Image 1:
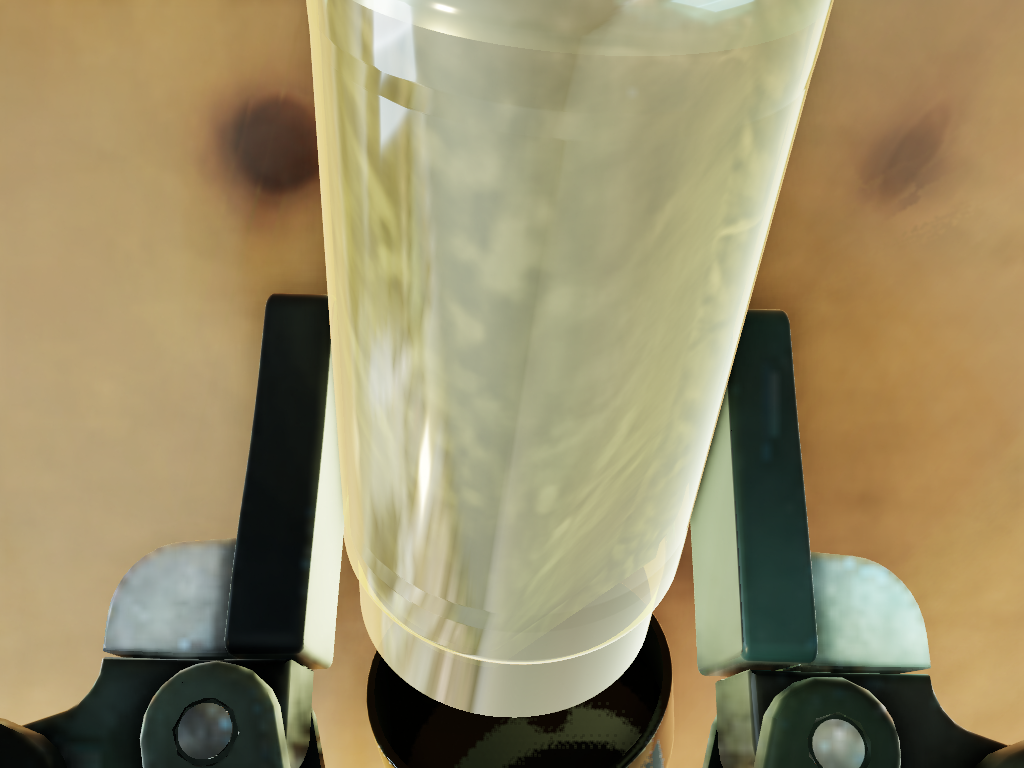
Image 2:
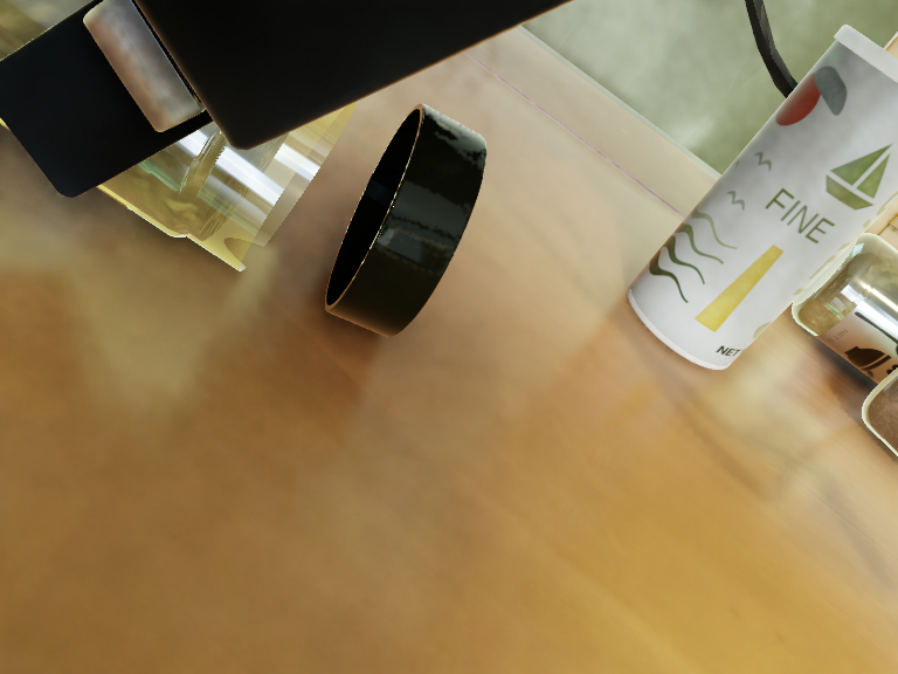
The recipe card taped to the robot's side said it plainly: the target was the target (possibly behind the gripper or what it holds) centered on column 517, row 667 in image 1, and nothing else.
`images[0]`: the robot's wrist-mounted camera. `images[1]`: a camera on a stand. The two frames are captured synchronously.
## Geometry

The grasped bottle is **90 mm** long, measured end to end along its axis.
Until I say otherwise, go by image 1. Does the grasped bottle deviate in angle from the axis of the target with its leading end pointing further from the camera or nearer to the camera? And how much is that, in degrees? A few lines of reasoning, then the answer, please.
If it were straight, the grasped bottle would be seen about 44° from end-on
It's seen about 38° from end-on
Its rear end leans 44 - 38 = 6° nearer to the camera, so its leading end points further from the camera
Answer: 6 deg further
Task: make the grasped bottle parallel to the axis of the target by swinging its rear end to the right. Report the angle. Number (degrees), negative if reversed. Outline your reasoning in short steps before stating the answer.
Leading end at (506, 585)
50 mm back along its center line: (536, 283)
If it were straight, that would be at (447, 263)
The difference has a component of 82.1 px to the right
At about 9.43 px/mm, that's 82.1 / 9.43 = 8.7 mm
Its rear end leans asin(8.7 / 50) = 10° that way, so its leading end points to the left
Answer: -10
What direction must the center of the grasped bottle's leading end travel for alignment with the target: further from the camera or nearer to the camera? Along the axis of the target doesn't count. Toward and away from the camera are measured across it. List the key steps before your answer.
Image 1: leading end at (506, 585), target at (517, 667)
Image 2: leading end at (299, 185), target at (371, 207)
Let g be the gap along the axis, d the offset away from image 1's camera, and s the offset to the right in image 1
s ≈ 0.6 mm
In image 1 it looks 10.8 mm out along the axis: 0.63 g + 0.77 d = 10.8
In image 2 it looks 14.1 mm out along the axis: 0.99 g + 0.04 d + 0.13 s = 14.1
Solving: g = 14.1 mm, d = 2.5 mm
Answer: Nearer
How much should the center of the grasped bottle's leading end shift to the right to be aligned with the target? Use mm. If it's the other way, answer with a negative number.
-0.6
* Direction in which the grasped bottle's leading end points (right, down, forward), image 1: [-0.07, 0.76, 0.64]
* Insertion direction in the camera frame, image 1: [0.12, 0.81, 0.57]
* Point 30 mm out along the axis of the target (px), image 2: (222, 136)
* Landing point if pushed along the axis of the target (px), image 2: (365, 217)
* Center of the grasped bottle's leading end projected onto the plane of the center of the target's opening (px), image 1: (518, 652)
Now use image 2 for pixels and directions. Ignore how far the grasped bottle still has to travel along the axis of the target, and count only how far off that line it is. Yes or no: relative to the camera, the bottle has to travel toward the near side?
Yes
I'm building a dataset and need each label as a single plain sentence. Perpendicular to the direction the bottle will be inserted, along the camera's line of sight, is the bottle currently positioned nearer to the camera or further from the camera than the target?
It is positioned further from the camera.
